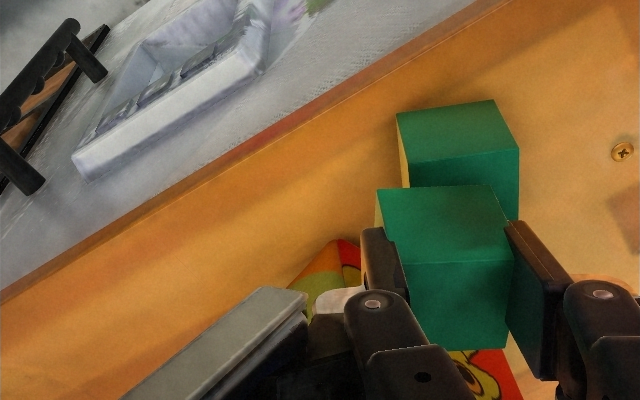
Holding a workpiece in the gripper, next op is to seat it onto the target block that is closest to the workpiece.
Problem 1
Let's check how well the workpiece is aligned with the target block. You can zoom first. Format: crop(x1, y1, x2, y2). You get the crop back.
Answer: crop(280, 60, 600, 380)
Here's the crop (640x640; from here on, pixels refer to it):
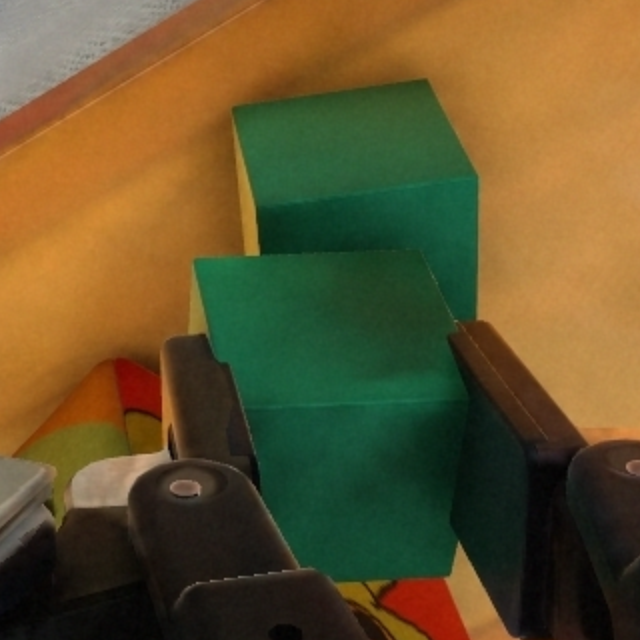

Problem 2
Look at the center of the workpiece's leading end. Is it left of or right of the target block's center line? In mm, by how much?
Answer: 11.6 mm left

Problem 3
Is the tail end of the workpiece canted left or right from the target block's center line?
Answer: Right

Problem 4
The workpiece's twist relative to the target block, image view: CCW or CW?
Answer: CW

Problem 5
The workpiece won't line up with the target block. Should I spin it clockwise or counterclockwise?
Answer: Spin it 8° counterclockwise.

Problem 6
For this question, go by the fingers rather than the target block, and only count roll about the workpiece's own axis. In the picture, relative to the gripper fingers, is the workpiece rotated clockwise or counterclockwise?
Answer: It's rotated clockwise.

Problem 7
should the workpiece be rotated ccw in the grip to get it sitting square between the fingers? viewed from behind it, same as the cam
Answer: yes

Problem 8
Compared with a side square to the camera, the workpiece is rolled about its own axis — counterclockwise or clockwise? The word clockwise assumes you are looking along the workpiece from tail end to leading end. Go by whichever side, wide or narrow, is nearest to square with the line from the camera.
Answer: Clockwise

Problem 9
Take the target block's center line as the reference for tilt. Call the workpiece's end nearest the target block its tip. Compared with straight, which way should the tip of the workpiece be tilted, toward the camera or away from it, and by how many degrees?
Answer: Away from the camera, 2°

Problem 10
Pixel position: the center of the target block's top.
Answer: (370,282)

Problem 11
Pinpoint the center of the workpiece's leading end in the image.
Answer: (296,342)

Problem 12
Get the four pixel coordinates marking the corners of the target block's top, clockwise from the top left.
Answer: (254,206), (481,174), (478,353), (270,381)

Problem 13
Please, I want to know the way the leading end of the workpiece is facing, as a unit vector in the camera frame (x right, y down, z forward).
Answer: [-0.07, -0.58, 0.81]

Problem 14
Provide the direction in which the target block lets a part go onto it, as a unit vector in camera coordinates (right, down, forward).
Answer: [-0.02, -0.56, 0.83]

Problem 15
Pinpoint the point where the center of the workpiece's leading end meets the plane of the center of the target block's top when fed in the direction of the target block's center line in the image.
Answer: (287,306)

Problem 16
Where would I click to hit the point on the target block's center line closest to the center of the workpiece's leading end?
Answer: (383,318)

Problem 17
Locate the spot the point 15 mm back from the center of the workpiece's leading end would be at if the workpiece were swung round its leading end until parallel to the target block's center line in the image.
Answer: (315,415)
